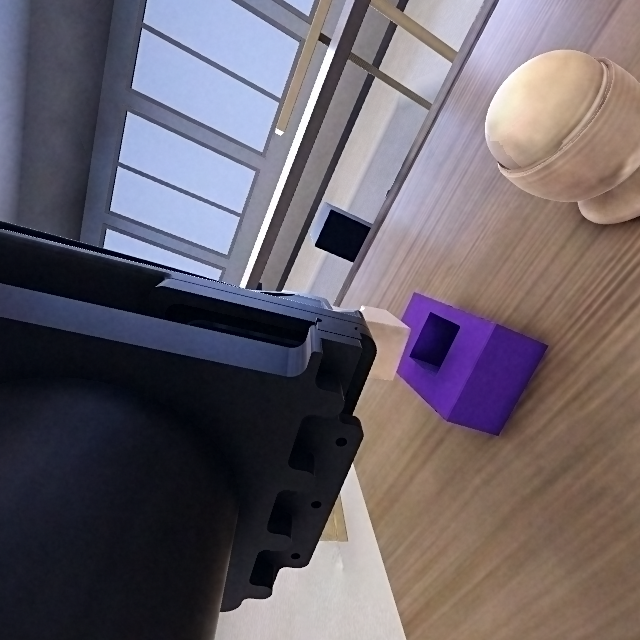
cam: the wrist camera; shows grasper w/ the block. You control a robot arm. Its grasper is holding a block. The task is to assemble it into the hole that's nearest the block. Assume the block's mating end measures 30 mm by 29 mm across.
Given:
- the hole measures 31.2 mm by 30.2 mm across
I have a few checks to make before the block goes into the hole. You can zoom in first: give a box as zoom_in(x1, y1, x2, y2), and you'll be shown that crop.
zoom_in(350, 300, 510, 460)
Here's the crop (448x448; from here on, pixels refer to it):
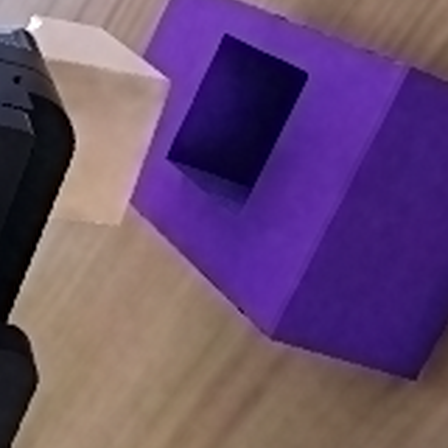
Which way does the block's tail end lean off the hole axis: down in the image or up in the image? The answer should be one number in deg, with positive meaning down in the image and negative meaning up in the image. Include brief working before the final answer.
Leading end at [114, 123]
10 mm back along its center line: [69, 115]
If it were straight, that would be at [70, 107]
The difference has a component of 7.4 px down in the image
At about 5.26 px/mm, that's 7.4 / 5.26 = 1.4 mm
Its tail end leans asin(1.4 / 10) = 8° that way, so its leading end points up in the image
Final answer: +8
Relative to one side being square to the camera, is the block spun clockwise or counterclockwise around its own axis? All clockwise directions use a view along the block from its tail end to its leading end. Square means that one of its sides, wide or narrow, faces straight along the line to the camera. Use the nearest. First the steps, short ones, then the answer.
Across its leading end, its midline runs from [89, 189] to [139, 53]
Square to the camera, that would run from [101, 198] to [126, 48]
So it's rolled about 19° clockwise
Final answer: Clockwise
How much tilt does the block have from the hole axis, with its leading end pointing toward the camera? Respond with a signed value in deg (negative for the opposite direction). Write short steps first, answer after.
Leading end at [114, 123]
10 mm back along its center line: [69, 115]
If it were straight, that would be at [70, 107]
The difference has a component of 1.0 px toward the camera
At about 2.47 px/mm, that's 1.0 / 2.47 = 0.4 mm
Its tail end leans asin(0.4 / 10) = 2° that way, so its leading end points away from the camera
Final answer: -2
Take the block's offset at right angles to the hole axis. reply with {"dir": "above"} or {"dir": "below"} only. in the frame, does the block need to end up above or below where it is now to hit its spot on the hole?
{"dir": "above"}
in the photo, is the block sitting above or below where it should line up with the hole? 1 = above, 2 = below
2
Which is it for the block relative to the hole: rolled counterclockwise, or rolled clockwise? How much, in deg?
Clockwise, 4°
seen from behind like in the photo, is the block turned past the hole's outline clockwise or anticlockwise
clockwise
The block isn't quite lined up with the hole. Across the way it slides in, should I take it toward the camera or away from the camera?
away
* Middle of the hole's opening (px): [230, 120]
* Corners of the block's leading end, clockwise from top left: [106, 29], [179, 81], [123, 227], [60, 157]
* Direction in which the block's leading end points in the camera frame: [0.93, 0.17, 0.33]
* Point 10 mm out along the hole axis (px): [191, 105]
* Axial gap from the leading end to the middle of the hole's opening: 27.3 mm
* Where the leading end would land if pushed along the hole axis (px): [227, 162]
